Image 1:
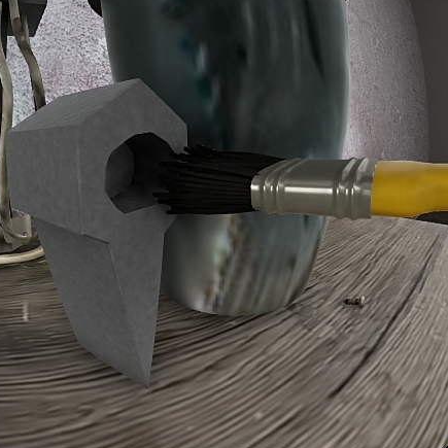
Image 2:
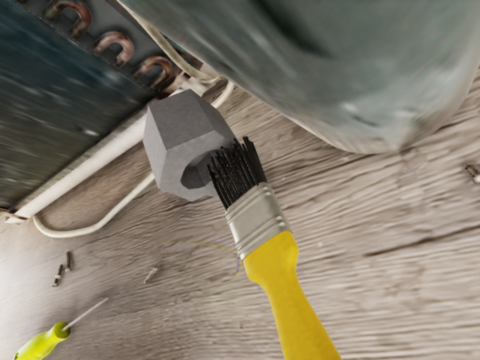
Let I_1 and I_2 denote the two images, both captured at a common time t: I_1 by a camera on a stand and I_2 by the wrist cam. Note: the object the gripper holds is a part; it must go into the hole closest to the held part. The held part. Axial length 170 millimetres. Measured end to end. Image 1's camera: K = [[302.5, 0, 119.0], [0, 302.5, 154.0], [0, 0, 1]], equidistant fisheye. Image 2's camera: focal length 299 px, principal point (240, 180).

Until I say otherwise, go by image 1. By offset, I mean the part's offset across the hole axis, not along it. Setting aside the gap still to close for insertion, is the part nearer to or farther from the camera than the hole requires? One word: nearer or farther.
farther
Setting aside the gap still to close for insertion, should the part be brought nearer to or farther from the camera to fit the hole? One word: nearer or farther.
nearer
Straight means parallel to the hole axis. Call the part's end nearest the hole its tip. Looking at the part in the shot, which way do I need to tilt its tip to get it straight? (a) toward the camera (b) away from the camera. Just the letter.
a
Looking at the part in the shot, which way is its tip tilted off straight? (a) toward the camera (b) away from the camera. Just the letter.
b
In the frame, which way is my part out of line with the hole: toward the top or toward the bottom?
bottom
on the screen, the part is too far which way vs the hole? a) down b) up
a
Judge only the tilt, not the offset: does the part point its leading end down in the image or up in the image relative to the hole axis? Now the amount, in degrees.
1° down
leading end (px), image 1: (181, 178)
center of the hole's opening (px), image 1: (144, 170)
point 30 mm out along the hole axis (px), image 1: (247, 177)
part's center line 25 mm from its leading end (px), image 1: (253, 181)
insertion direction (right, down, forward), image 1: [-0.69, -0.02, 0.72]
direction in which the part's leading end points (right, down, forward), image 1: [-0.61, 0.02, 0.79]
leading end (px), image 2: (228, 154)
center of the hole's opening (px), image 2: (202, 169)
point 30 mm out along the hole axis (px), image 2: (222, 211)
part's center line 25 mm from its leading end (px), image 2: (243, 189)
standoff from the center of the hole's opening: 1 mm
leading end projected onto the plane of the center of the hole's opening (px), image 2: (227, 153)
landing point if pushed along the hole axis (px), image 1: (178, 178)
